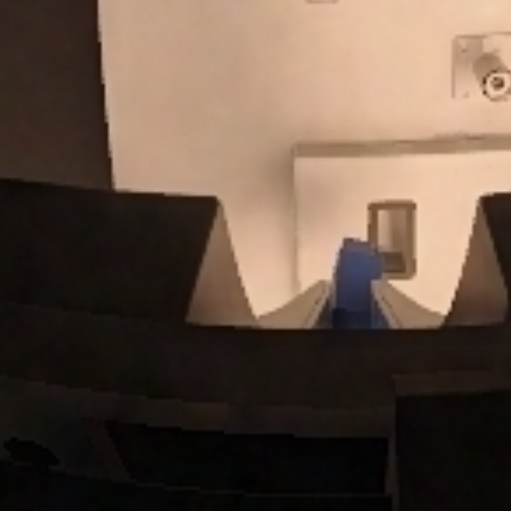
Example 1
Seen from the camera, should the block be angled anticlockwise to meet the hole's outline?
Yes

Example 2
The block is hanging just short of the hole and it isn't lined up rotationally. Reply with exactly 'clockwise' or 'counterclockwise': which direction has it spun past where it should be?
clockwise

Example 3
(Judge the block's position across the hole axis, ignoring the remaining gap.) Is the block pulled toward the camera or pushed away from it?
pulled

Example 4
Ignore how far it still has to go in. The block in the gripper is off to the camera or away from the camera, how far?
To the camera, 6.6 mm.

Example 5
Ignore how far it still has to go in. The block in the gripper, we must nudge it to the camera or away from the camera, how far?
Away from the camera, 6.6 mm.

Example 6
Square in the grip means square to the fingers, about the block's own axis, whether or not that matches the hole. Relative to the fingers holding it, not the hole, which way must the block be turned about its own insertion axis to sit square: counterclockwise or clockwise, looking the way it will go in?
Counterclockwise

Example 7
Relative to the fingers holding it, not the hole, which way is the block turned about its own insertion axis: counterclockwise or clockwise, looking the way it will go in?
Clockwise

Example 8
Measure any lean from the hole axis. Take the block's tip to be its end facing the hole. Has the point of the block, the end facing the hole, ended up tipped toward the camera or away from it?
Away from it

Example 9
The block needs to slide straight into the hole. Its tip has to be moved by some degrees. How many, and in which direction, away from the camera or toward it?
3.9 degrees, toward the camera.

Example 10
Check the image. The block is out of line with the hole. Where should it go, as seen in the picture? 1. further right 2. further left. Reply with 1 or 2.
1

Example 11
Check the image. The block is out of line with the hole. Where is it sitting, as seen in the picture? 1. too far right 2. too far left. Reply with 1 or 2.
2

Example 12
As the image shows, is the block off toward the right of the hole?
No
